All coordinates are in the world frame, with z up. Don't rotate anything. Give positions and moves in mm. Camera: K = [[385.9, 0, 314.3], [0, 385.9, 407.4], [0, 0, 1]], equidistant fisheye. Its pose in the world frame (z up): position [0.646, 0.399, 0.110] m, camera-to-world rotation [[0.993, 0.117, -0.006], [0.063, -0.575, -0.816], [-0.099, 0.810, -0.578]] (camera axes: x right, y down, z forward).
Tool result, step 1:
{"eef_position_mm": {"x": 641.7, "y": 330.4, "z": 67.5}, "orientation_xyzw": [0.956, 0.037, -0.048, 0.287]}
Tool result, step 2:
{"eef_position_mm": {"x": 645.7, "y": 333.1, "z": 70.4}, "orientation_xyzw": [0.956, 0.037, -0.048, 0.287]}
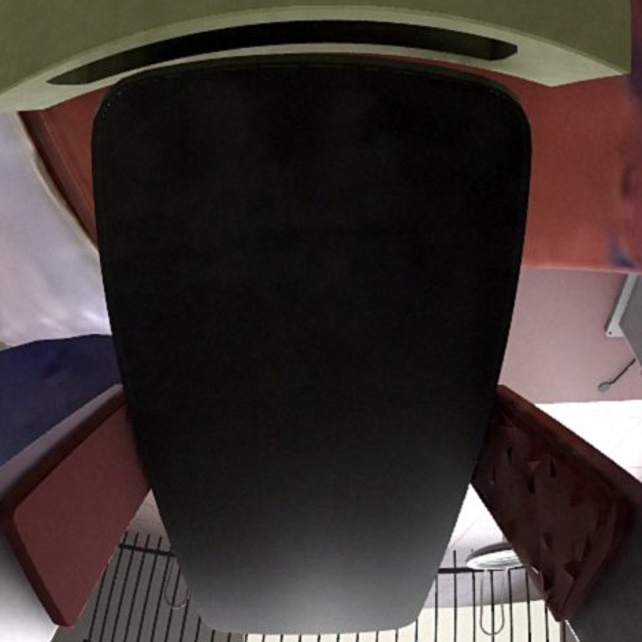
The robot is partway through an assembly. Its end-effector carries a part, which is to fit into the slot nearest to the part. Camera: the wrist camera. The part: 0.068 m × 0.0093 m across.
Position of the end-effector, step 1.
{"x": 641.7, "y": 330.4, "z": 67.5}
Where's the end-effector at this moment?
{"x": 645.7, "y": 333.1, "z": 70.4}
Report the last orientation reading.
[0.956, 0.037, -0.048, 0.287]
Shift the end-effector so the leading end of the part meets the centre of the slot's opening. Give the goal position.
{"x": 638.0, "y": 336.6, "z": 71.8}
